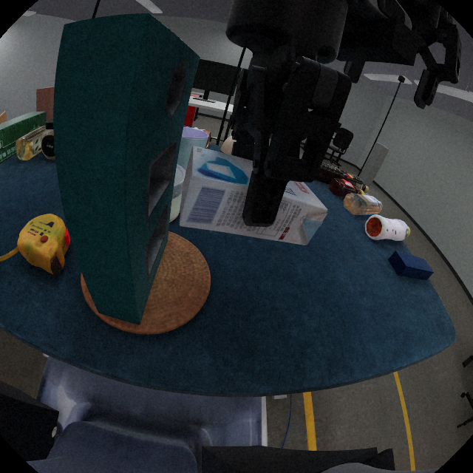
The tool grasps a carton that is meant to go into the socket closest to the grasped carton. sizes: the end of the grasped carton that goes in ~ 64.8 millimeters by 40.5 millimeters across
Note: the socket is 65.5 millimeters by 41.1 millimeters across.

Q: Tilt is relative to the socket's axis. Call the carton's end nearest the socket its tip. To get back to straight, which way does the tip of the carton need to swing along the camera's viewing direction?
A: Away from the camera
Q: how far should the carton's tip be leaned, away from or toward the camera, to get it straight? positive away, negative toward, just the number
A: +10.6°
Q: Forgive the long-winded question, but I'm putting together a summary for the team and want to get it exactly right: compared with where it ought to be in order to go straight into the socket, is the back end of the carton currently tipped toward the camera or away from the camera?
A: Away
